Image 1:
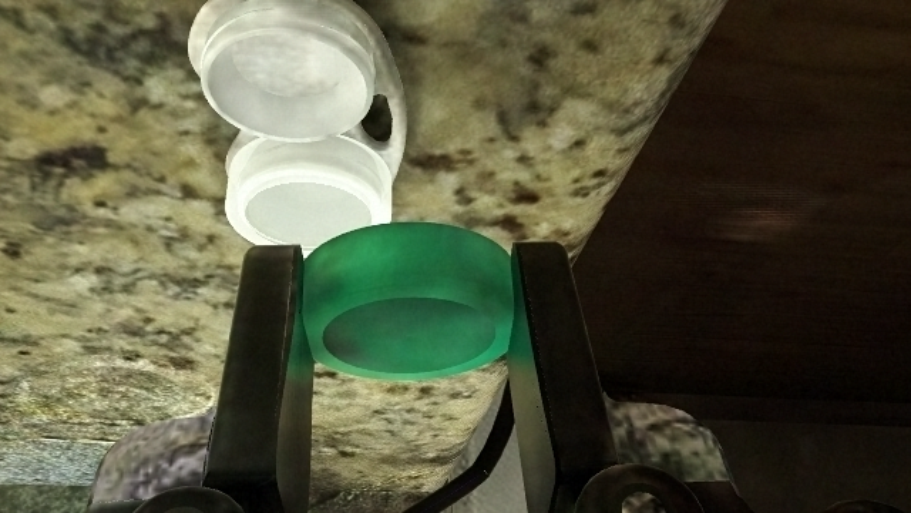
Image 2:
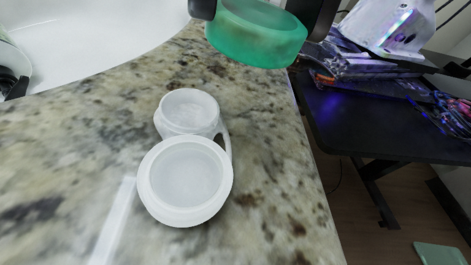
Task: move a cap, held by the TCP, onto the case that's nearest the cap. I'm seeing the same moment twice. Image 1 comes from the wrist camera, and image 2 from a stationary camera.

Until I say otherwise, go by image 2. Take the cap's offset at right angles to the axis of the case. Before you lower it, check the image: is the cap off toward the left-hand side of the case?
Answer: No
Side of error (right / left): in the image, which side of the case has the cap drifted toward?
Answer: Right
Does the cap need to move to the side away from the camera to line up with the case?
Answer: No
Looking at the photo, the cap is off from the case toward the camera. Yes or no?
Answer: No
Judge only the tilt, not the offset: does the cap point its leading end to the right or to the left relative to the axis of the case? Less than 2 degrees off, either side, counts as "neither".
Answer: neither
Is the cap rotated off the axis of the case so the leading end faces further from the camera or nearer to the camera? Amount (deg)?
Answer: 1 degree nearer
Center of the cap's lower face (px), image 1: [407, 280]
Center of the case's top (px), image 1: [288, 90]
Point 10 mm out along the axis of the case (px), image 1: [283, 141]
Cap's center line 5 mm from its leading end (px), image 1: [408, 311]
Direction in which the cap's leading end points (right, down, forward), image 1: [-0.05, -0.86, 0.51]
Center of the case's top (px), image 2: [190, 106]
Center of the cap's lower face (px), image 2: [251, 42]
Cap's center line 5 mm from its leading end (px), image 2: [255, 26]
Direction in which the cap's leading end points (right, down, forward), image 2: [-0.24, 0.62, 0.75]
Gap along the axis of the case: 33 mm
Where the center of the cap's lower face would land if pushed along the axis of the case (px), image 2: [231, 112]
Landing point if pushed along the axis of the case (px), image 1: [407, 99]
